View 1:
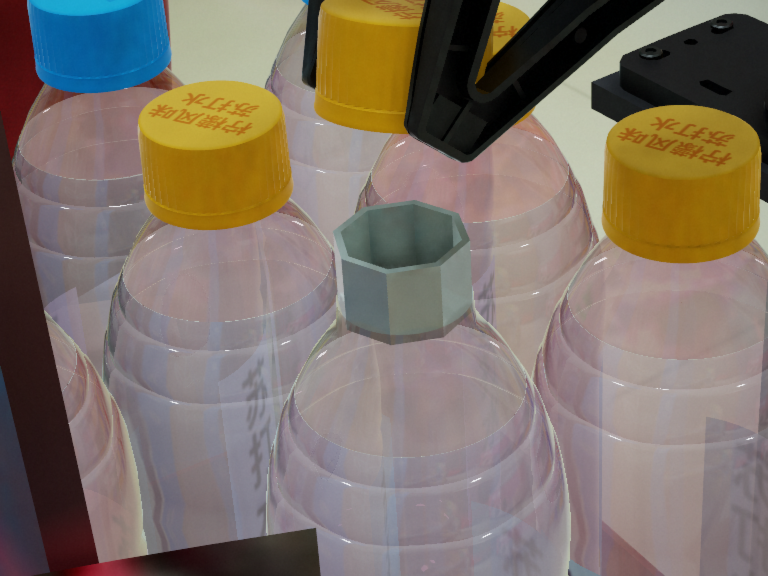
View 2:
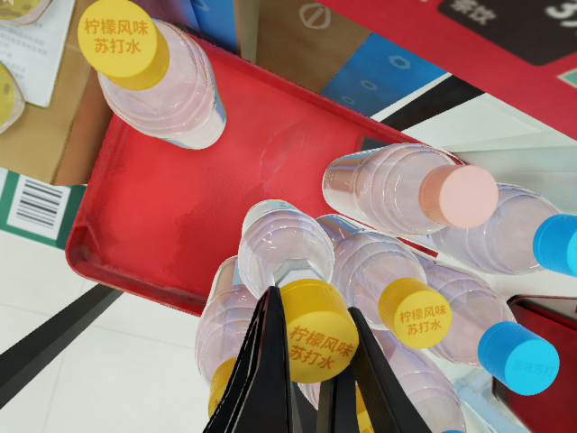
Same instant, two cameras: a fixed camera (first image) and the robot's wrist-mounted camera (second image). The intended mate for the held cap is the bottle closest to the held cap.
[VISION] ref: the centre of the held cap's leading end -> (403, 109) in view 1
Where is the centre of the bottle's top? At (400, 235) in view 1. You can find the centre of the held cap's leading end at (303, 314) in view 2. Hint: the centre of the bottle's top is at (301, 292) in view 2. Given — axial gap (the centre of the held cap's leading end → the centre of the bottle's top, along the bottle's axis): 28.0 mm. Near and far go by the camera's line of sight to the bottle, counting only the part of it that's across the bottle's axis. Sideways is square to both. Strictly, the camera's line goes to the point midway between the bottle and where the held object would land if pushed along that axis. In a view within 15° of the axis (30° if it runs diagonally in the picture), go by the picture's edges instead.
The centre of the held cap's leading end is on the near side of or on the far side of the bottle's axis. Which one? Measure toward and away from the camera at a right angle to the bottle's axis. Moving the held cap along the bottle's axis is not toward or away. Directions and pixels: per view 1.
Near side
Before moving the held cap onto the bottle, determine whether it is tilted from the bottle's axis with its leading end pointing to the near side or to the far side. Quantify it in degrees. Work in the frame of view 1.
Near side, 13 deg
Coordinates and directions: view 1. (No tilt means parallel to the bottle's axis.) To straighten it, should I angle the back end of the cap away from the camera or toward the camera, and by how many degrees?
Toward the camera, 13 degrees
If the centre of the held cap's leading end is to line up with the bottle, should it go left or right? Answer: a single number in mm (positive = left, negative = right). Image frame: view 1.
1.7
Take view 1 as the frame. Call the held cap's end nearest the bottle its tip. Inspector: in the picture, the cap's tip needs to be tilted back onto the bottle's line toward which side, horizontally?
Right
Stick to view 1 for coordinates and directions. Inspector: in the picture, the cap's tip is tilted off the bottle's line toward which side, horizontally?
Left
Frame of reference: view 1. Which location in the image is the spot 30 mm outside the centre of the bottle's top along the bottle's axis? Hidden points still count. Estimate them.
(392, 91)
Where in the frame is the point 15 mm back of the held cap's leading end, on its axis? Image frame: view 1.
(405, 26)
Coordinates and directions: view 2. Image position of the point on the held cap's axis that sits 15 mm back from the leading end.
(313, 342)
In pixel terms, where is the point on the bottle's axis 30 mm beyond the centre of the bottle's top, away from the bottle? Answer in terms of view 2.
(313, 320)
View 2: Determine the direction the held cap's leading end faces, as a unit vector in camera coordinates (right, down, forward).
[-0.18, -0.35, 0.92]
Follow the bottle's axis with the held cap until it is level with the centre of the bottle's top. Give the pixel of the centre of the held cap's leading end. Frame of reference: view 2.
(294, 289)
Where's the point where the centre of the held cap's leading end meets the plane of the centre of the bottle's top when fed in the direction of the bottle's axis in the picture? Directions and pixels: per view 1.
(410, 244)
